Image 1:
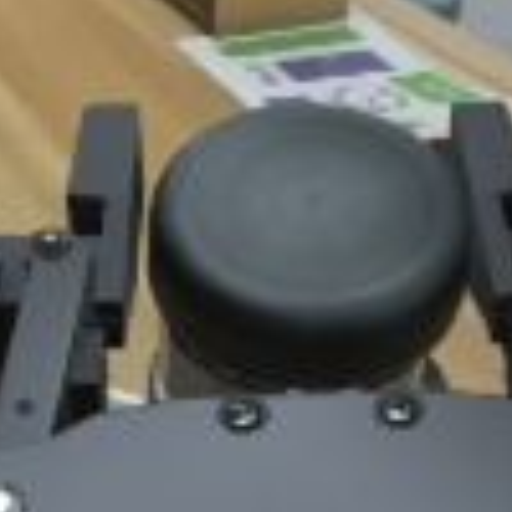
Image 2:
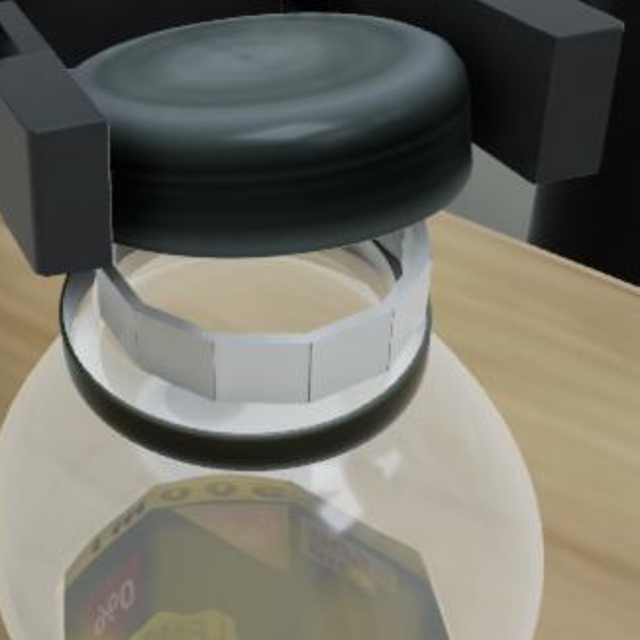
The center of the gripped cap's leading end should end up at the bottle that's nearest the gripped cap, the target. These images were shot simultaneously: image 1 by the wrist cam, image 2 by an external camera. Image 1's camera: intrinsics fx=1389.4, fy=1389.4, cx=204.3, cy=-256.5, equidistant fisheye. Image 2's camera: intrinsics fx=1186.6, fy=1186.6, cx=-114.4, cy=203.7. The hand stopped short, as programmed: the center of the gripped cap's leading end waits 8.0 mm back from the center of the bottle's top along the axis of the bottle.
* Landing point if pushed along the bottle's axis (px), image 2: (253, 233)
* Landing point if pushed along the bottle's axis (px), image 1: (299, 316)
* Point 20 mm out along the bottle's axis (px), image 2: (254, 77)
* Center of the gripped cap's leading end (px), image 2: (253, 176)
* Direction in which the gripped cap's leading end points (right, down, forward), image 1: [-0.03, 0.88, 0.47]
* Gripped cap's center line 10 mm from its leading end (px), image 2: (246, 85)
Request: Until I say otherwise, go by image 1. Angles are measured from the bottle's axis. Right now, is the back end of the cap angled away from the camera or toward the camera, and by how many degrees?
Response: Toward the camera, 17 degrees
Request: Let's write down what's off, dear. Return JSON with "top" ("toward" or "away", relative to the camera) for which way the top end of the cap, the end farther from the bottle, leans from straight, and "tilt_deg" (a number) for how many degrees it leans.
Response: {"top": "toward", "tilt_deg": 17}
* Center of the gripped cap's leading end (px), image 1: (306, 267)
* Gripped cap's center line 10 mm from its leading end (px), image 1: (312, 215)
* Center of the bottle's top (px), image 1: (297, 318)
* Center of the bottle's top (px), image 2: (254, 230)
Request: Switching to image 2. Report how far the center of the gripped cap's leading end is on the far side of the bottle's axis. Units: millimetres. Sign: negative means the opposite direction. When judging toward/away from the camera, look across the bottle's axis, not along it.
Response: -0.6
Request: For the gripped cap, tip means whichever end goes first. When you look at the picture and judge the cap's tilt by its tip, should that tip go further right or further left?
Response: The tip should go further left.
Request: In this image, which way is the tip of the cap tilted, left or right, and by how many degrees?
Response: Right, 4 degrees
